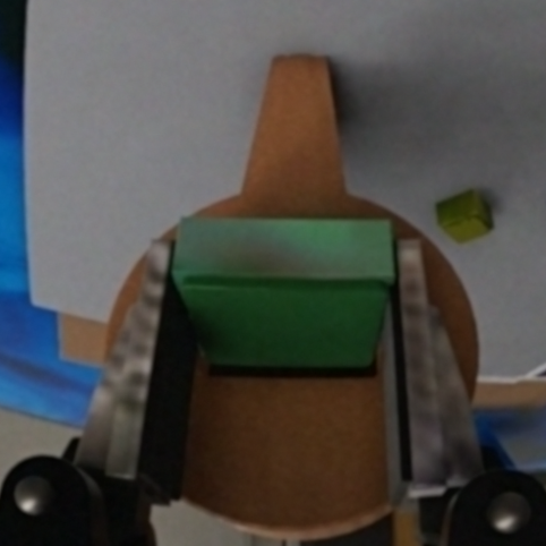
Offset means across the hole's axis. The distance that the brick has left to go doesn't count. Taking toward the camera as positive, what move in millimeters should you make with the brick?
-2 mm

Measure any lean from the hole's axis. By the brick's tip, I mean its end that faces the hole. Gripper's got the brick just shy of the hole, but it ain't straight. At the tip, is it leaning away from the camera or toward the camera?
Toward

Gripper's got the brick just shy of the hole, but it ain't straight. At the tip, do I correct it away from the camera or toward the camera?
Away

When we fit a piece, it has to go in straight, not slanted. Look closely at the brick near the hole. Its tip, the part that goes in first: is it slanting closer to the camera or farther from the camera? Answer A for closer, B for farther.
A

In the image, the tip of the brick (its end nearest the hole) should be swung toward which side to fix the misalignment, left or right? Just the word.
right

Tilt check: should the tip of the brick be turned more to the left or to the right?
right
